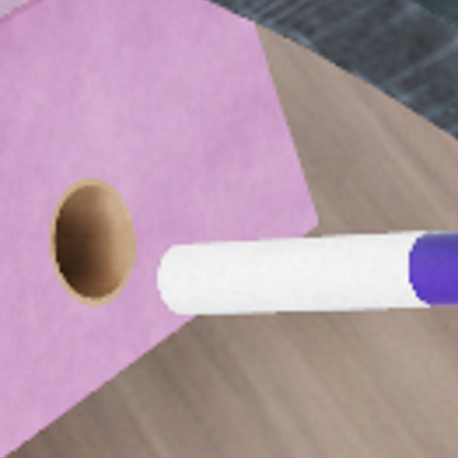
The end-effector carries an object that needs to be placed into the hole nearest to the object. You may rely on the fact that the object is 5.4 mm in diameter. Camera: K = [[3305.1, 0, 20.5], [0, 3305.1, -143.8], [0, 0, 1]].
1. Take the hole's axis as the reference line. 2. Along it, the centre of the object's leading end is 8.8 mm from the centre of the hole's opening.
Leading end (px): (183, 279)
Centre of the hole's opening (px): (92, 242)
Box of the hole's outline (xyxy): [54, 185, 130, 299]
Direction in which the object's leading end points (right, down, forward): [-0.65, 0.12, 0.75]
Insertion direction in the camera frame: [-0.72, 0.12, 0.68]
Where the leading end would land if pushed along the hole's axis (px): (100, 283)
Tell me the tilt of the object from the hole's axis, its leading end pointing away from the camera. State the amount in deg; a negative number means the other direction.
5
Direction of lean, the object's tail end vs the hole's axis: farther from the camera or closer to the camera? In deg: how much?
Closer, 5°
